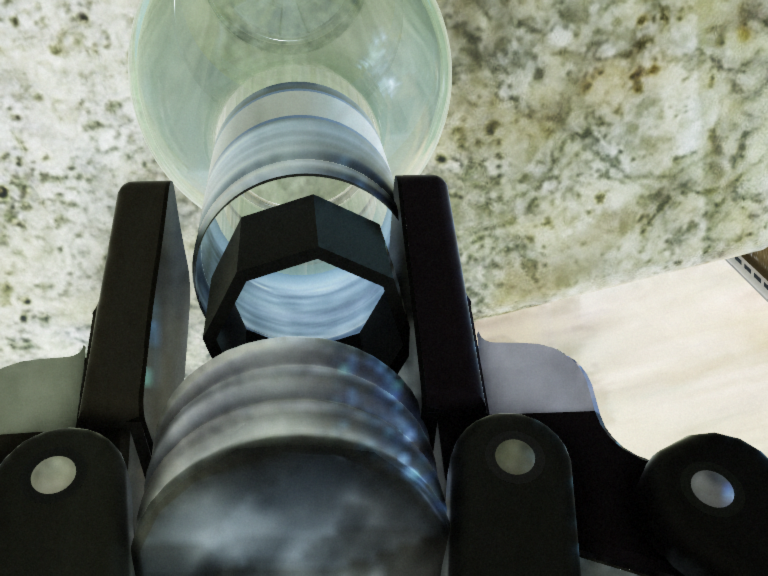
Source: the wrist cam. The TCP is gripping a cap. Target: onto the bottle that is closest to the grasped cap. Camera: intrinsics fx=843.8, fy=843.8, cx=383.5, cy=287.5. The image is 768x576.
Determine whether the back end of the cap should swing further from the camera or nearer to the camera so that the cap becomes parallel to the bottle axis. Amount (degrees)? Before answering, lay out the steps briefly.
If it were straight, the cap would be seen about 39° from end-on
It's seen about 38° from end-on
Its back end leans 39 - 38 = 1° nearer to the camera, so its leading end points further from the camera
Answer: 1 deg further
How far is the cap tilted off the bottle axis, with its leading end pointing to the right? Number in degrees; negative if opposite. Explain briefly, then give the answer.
Leading end at (293, 447)
10 mm back along its center line: (294, 511)
If it were straight, that would be at (295, 512)
The difference has a component of 0.5 px to the left
At about 10.13 px/mm, that's 0.5 / 10.13 = 0.0 mm
Its back end leans asin(0.0 / 10) = 0° that way
Answer: 0
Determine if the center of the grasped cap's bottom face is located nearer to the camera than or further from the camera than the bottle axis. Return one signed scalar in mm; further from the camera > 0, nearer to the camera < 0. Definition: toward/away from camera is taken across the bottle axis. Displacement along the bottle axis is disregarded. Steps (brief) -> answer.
Leading end at (293, 447), bottle at (310, 342)
Gap along the axis ≈ 8.9 mm
Pushed straight on, it lands at (292, 399)
Its miss has a component of 55.6 px further from the camera
Scale that way ≈ 7.11 px/mm
Offset = 55.6 / 7.11 = 7.8 mm
Answer: 7.8
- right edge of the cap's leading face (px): (426, 439)
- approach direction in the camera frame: [-0.11, -0.48, 0.87]
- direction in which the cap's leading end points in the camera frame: [-0.11, -0.47, 0.88]
